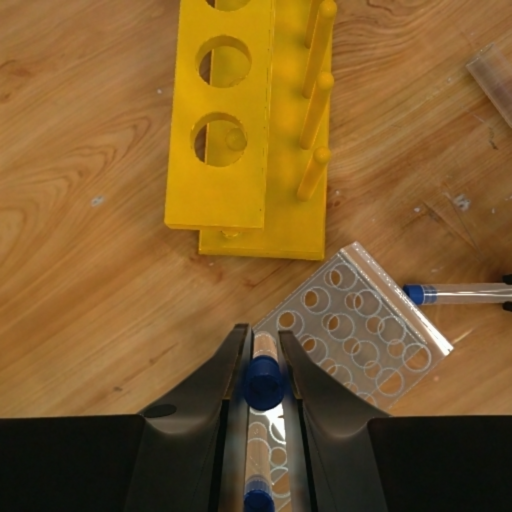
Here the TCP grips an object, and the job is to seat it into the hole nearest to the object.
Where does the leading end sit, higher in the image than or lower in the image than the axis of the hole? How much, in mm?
Higher, 2 mm
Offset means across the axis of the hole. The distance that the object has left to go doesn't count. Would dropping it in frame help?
Yes
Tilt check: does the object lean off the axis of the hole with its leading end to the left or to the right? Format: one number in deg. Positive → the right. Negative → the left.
1
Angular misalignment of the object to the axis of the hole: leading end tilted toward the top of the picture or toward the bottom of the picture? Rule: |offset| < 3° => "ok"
Up
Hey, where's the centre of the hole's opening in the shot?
[265, 364]
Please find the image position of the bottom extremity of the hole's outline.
[265, 379]
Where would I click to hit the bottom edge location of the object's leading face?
[263, 381]
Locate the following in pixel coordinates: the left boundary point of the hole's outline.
[250, 364]
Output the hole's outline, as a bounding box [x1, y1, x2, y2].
[250, 350, 279, 379]
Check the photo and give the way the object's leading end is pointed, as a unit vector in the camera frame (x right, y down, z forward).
[0.03, -0.19, 0.98]
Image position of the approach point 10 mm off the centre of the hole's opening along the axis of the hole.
[265, 370]
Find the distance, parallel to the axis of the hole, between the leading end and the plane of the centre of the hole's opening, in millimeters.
Can't tell exactly when looking along the axis: roughly 1 to 18 mm. A side view would help.
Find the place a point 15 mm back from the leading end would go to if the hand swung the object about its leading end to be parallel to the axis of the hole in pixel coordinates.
[264, 377]
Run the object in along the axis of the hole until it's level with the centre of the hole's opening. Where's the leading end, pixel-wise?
[263, 358]
